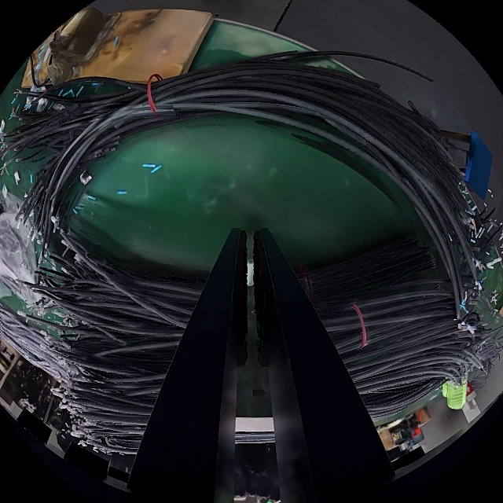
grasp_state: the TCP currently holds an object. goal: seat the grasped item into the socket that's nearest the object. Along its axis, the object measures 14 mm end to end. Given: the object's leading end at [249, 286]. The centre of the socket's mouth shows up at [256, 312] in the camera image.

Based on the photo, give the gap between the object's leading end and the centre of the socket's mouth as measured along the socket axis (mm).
9

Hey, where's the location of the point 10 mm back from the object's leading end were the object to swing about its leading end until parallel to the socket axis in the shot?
[249, 269]

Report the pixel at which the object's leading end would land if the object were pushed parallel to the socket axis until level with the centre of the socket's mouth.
[249, 300]

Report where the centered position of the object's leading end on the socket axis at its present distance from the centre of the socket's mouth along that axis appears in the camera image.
[257, 298]

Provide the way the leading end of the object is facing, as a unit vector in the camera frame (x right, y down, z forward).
[-0.02, 0.93, 0.36]

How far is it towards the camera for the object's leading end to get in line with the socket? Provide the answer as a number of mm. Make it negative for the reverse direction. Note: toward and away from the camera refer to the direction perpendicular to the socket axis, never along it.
9

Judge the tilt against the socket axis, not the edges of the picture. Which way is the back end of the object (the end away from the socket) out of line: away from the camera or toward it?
Away from the camera

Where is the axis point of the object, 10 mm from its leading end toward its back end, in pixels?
[249, 267]
